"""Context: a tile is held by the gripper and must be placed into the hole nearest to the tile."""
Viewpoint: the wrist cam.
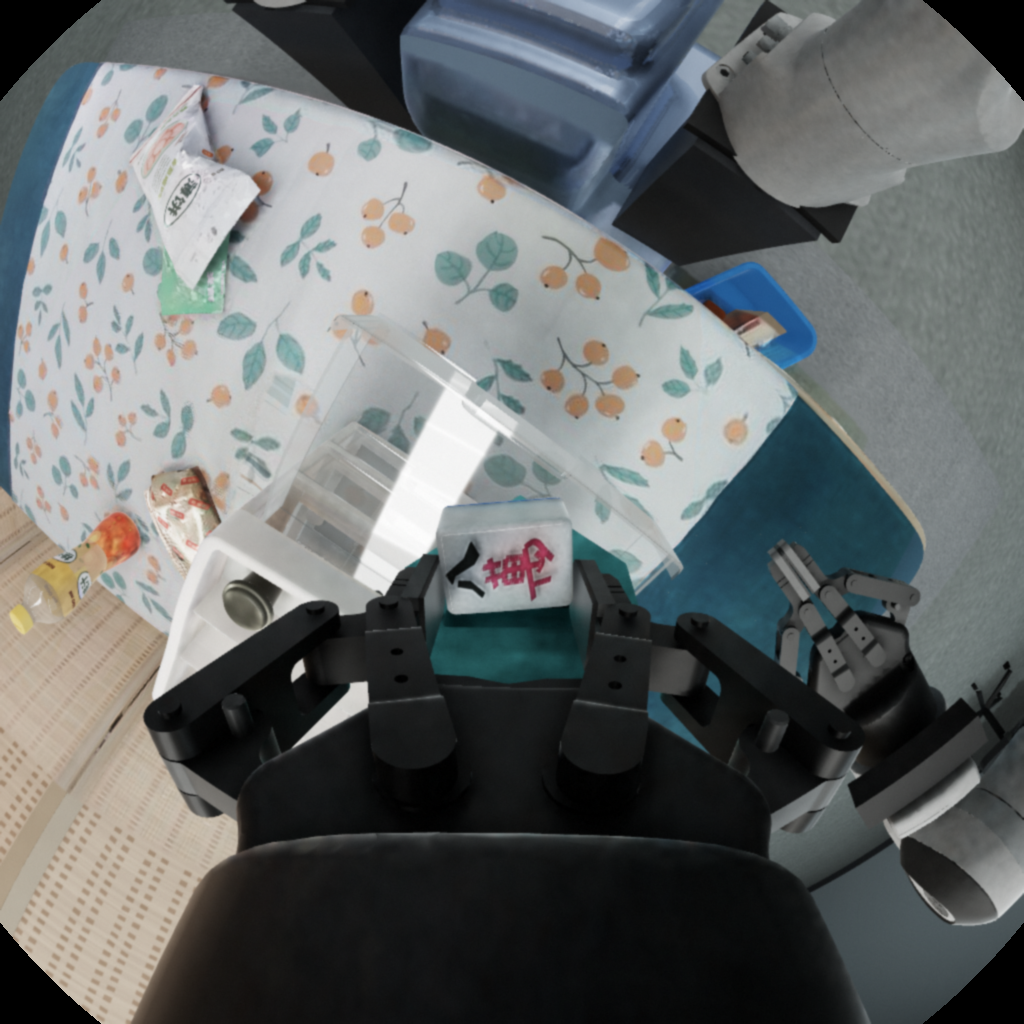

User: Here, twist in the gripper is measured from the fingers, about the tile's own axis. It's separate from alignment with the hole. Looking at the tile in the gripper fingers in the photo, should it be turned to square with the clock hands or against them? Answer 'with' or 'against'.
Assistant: with

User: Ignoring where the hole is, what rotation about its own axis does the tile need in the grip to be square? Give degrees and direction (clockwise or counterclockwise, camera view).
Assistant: 2° clockwise

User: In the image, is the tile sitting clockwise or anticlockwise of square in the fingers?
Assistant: anticlockwise

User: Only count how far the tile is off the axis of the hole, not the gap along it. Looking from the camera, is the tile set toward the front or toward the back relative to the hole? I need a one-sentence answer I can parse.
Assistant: It is set toward the front.

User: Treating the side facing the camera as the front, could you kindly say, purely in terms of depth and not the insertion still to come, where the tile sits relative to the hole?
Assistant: In front of it

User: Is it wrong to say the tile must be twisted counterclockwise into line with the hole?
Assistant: Yes

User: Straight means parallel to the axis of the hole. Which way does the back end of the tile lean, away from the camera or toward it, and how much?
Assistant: Away from the camera, 4 degrees.
